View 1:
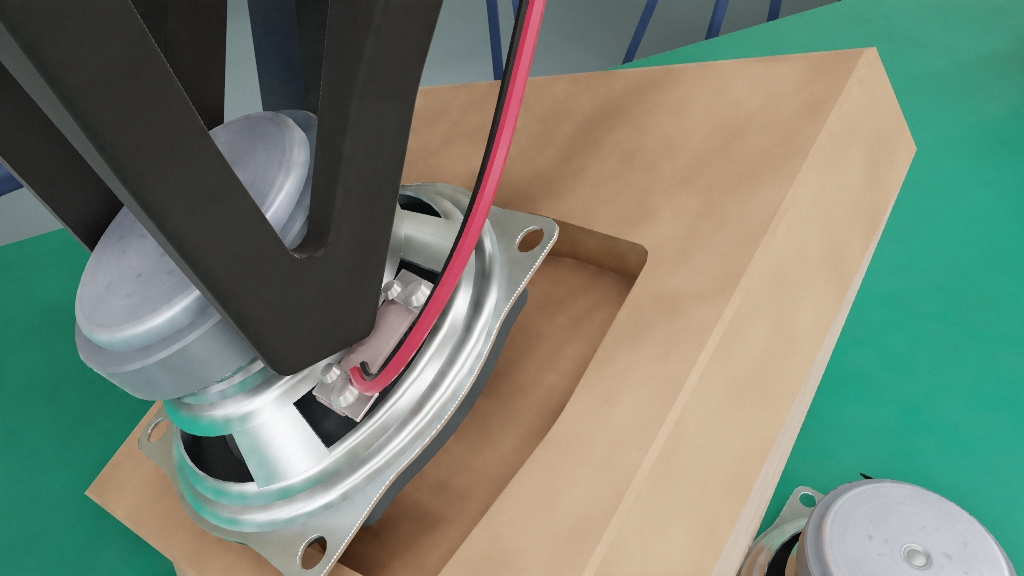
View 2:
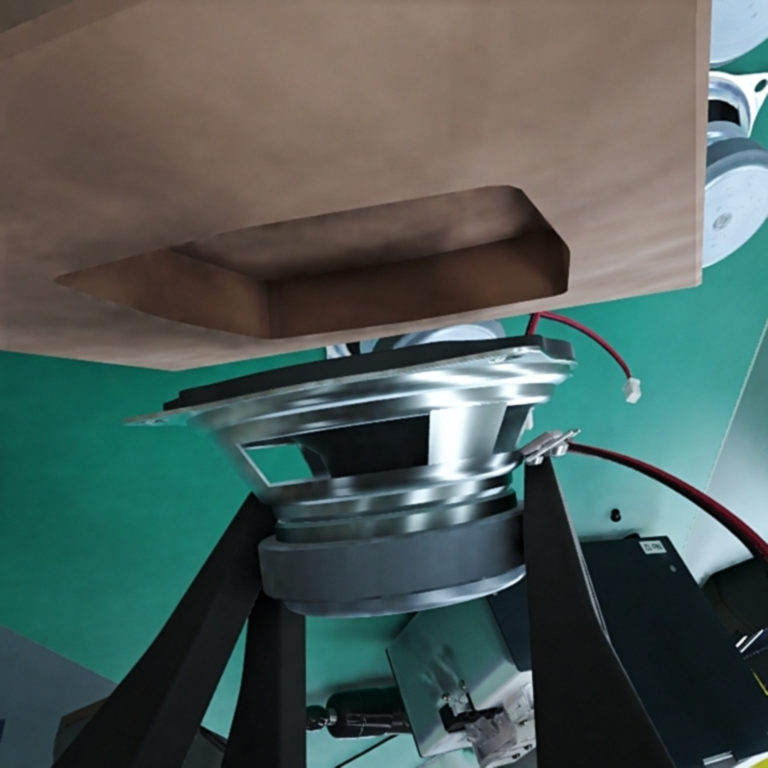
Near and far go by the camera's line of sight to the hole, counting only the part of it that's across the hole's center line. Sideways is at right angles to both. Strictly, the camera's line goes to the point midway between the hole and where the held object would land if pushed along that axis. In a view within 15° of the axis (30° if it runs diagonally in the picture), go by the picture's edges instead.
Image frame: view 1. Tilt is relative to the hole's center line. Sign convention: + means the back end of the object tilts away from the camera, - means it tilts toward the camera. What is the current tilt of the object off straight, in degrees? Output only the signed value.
-3.0
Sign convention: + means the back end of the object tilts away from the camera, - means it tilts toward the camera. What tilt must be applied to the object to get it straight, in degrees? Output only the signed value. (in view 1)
+3.0
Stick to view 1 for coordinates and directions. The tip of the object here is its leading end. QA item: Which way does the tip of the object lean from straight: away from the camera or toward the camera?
The tip leans 3.0° away from the camera.
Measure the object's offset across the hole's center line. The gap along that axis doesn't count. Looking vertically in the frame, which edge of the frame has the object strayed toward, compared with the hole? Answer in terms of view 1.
The bottom edge
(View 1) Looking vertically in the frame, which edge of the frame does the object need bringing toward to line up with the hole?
The top edge
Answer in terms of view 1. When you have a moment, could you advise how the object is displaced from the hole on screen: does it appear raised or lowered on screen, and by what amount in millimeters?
Lowered, 8 mm
